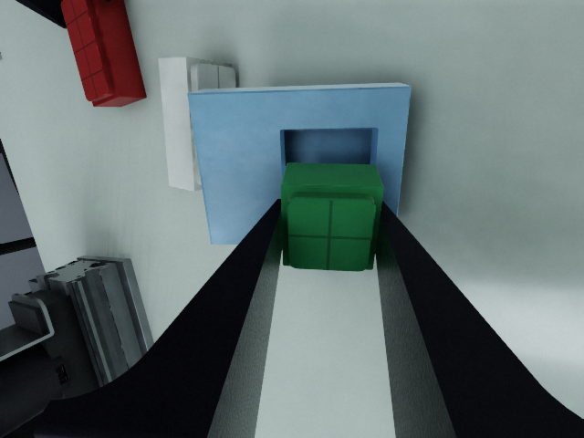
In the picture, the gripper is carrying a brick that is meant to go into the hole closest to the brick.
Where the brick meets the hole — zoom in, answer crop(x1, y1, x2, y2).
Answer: crop(230, 120, 440, 330)
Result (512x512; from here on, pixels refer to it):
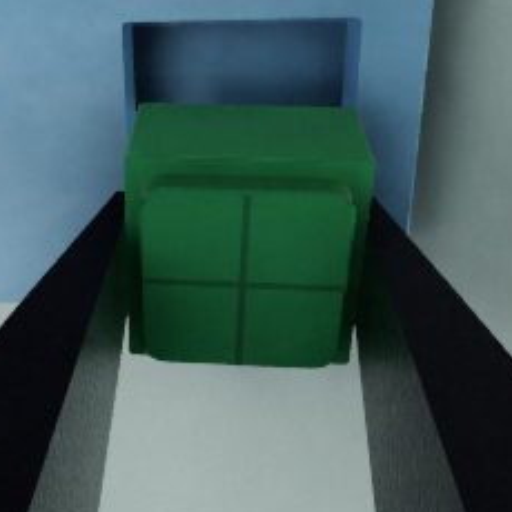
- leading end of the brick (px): [241, 202]
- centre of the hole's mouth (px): [239, 134]
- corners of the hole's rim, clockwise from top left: [121, 22], [362, 17], [346, 237], [132, 237]
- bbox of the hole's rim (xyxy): [121, 17, 362, 237]
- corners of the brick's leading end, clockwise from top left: [138, 102], [357, 107], [335, 293], [141, 285]
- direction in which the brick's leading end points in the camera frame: [0.09, -0.48, 0.87]
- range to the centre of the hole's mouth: 12.9 cm
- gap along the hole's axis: 4.3 mm
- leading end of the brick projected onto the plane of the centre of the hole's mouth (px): [241, 192]

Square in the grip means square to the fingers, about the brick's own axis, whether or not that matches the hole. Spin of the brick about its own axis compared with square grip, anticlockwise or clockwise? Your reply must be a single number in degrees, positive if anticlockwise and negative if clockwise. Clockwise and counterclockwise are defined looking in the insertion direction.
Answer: -0.6

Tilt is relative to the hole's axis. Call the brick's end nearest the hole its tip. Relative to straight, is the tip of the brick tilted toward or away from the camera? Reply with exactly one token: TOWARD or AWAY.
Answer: TOWARD

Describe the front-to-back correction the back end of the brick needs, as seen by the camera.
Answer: Leaning toward the camera

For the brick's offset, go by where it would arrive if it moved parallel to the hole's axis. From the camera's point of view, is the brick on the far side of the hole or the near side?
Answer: The far side

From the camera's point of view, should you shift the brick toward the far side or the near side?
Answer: The near side

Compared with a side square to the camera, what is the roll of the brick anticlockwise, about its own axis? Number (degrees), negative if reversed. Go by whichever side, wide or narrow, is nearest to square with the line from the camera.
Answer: -3.3

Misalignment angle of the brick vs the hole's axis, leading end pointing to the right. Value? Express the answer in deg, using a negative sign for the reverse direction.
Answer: 1.3

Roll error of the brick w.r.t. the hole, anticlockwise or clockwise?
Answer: clockwise

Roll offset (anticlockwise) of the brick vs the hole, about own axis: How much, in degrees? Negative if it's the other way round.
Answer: -1.9
